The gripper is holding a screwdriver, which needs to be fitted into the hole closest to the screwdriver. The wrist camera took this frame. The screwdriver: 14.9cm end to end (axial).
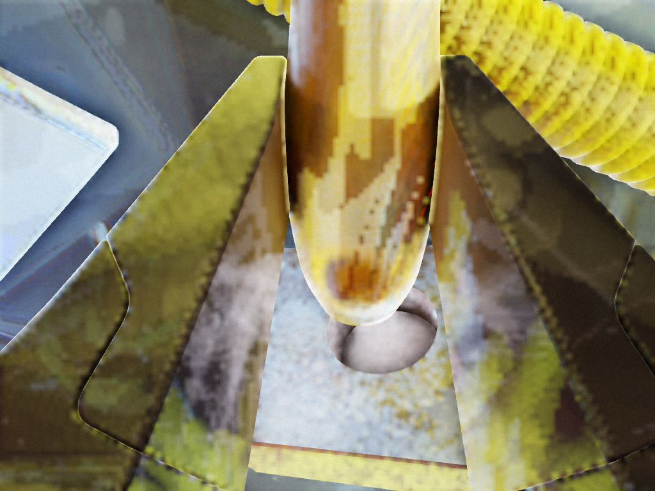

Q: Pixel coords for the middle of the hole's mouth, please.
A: (380,325)
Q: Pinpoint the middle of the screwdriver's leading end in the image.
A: (362,305)
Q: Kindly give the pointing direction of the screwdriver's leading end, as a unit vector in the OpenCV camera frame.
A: [0.05, 0.78, 0.62]
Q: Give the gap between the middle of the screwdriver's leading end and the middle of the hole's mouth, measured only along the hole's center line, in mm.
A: 16.1
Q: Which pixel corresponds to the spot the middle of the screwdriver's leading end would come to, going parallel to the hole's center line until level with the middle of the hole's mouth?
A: (378,347)
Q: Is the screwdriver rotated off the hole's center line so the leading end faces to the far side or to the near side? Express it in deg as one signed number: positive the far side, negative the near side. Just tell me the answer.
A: -9.2
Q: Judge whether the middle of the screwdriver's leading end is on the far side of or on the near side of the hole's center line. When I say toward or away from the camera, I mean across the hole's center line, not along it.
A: Near side
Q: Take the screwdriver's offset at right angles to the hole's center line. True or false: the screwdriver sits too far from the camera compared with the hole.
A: False
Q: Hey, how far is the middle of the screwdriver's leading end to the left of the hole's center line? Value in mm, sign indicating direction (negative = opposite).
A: 2.0
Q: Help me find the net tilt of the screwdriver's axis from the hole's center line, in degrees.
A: 17.4
